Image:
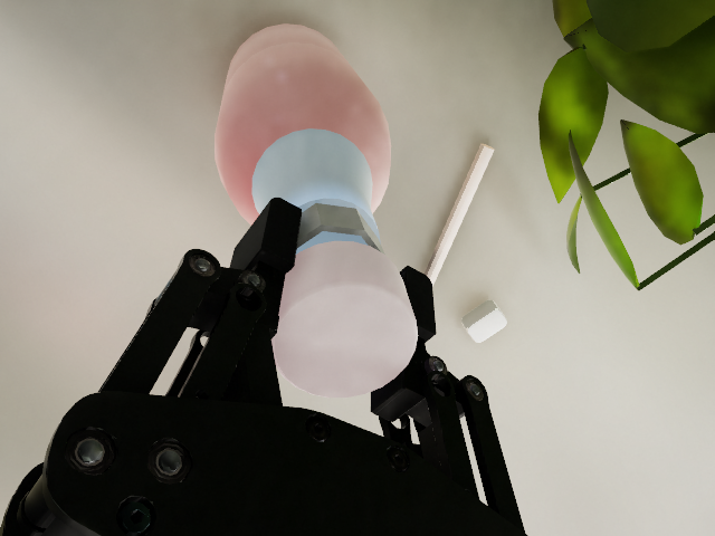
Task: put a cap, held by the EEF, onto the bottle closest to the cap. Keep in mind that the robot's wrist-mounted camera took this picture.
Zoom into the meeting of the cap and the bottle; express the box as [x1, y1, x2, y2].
[250, 190, 460, 400]
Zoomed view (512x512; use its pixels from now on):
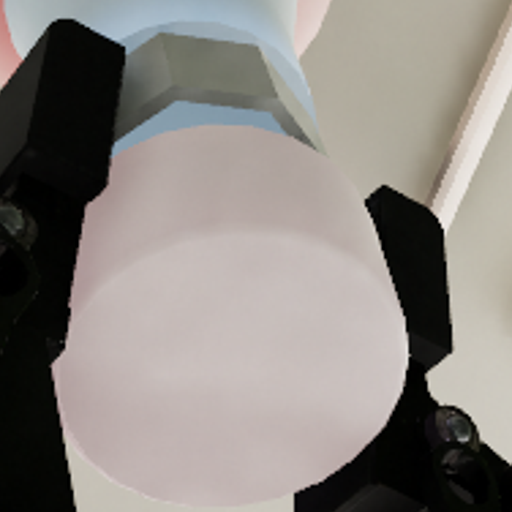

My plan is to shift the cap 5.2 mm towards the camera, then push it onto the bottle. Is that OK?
No. Swing the cap's rear end 2° right and 4° towards the camera, pivoting on its leading end. Then make that move, and push it straight on.

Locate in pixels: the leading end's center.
(213, 268)

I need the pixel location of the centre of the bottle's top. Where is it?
(202, 207)

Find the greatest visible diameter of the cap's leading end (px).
331

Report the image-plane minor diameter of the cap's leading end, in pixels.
271

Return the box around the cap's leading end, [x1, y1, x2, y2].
[47, 124, 376, 397]

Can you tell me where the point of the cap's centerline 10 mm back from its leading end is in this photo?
(224, 335)

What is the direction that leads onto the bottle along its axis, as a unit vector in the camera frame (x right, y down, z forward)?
[-0.15, -0.45, 0.88]

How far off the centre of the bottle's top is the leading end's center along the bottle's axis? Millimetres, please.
2.1 mm

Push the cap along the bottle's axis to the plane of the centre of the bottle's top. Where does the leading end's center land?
(210, 257)
